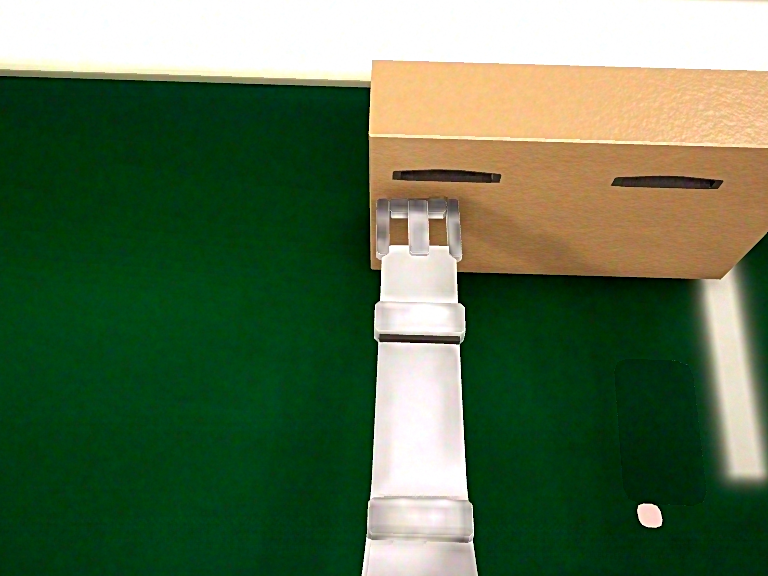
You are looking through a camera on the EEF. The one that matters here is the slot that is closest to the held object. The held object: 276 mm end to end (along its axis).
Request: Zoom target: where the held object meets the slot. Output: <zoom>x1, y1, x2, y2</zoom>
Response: <zoom>170, 70, 620, 520</zoom>
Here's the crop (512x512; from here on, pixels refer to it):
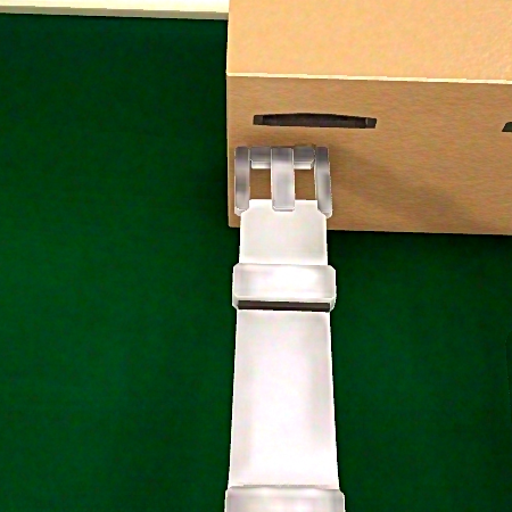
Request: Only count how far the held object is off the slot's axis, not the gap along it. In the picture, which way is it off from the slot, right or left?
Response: left
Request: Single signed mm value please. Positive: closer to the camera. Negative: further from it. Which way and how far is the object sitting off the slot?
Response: -8.1
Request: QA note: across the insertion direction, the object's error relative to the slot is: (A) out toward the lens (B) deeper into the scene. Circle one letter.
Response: B
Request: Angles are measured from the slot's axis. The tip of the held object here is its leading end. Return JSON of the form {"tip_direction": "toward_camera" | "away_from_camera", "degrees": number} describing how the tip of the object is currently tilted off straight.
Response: {"tip_direction": "away_from_camera", "degrees": 10}
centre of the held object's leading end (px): (282, 146)
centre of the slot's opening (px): (314, 120)
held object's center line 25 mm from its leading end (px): (280, 240)
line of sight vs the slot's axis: 59 degrees
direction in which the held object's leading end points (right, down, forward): [0.04, -0.84, 0.55]
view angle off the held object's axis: 50 degrees
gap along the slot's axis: 1.8 mm
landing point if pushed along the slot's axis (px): (282, 139)
